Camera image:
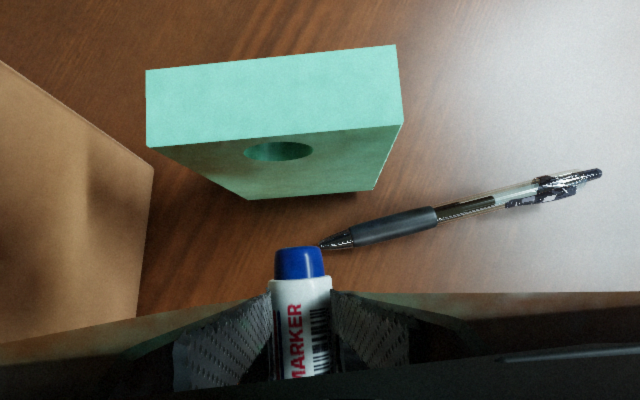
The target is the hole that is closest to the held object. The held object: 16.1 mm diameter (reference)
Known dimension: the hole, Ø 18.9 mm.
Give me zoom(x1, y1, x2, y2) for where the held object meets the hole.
zoom(140, 100, 440, 400)
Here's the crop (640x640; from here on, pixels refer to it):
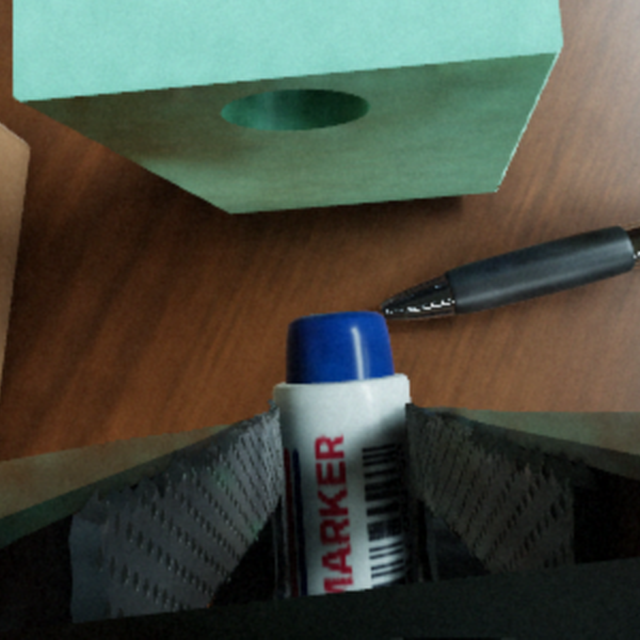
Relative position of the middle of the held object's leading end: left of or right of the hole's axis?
right
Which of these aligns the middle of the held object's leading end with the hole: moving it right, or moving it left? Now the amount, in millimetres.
left, 3.3 mm
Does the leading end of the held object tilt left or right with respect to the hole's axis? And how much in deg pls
0°
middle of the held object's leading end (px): (335, 313)
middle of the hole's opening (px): (296, 111)
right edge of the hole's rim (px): (370, 108)
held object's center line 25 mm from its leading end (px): (350, 530)
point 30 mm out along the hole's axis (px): (310, 350)
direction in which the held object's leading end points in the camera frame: [-0.08, -0.99, 0.15]
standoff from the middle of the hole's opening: 25.8 mm
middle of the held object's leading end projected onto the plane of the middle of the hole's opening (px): (322, 105)
